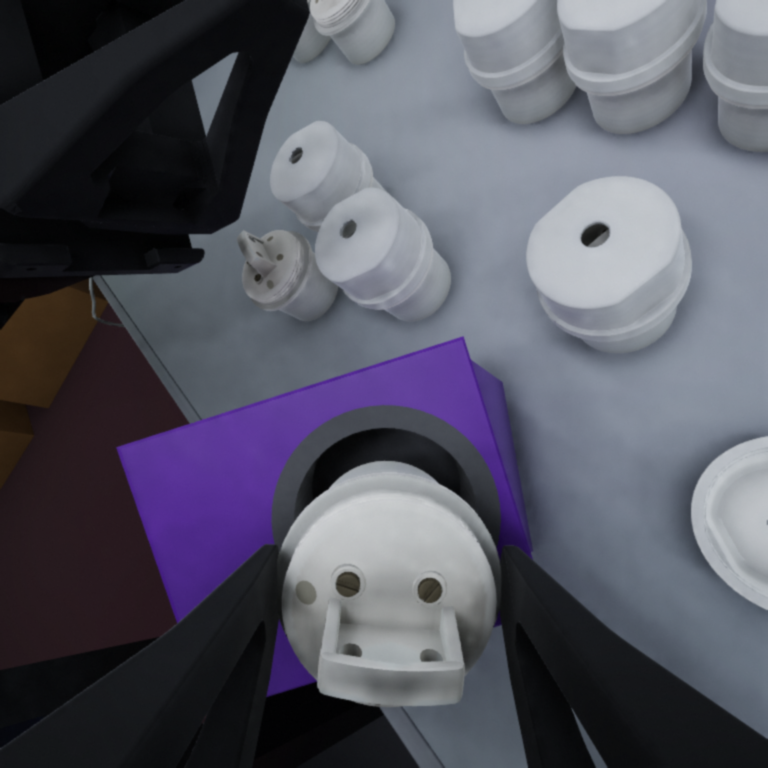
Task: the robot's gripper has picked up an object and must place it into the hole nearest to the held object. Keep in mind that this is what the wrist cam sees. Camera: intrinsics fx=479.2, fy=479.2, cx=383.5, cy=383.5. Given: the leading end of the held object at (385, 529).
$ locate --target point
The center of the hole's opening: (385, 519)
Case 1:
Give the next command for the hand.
Move the object 3 mm nearer to the camera. Then guide it straight in.
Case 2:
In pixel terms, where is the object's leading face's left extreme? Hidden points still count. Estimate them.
(314, 529)
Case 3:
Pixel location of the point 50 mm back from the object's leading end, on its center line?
(391, 635)
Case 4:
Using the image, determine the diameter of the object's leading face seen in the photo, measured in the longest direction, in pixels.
142 px
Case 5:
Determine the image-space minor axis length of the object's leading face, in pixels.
137 px
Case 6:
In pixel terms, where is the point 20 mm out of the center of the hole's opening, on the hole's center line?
(385, 546)
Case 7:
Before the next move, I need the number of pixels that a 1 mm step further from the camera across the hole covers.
3.5
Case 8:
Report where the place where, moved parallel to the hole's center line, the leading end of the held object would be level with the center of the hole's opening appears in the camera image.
(385, 528)
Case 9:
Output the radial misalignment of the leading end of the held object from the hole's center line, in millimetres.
3 mm
